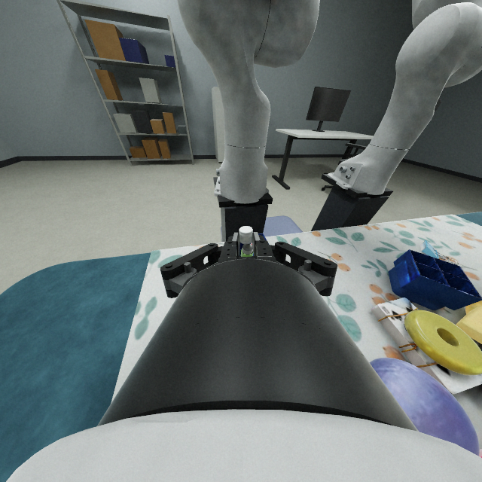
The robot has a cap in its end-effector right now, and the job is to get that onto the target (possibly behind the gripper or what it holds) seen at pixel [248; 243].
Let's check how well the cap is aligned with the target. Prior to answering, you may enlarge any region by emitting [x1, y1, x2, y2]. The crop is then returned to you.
[190, 190, 290, 290]
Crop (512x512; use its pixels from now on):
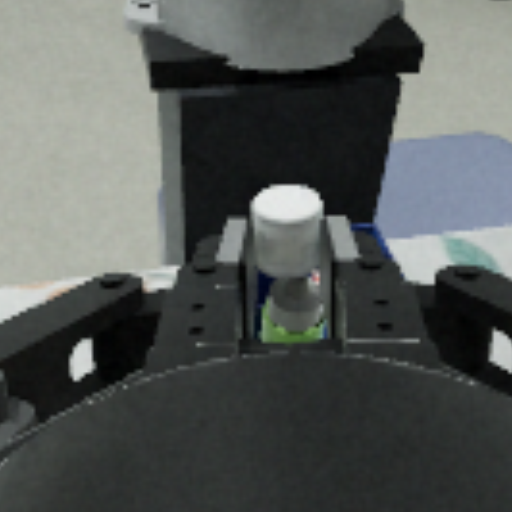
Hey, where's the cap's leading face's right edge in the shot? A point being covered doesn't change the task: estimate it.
(321, 260)
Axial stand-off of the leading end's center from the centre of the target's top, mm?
4.3 mm
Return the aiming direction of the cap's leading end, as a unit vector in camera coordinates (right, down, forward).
[0.04, 0.82, 0.57]
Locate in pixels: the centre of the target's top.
(298, 276)
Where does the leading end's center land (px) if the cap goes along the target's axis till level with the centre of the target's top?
(286, 271)
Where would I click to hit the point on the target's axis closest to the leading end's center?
(299, 265)
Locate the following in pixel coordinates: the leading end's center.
(288, 260)
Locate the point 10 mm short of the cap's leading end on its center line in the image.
(287, 228)
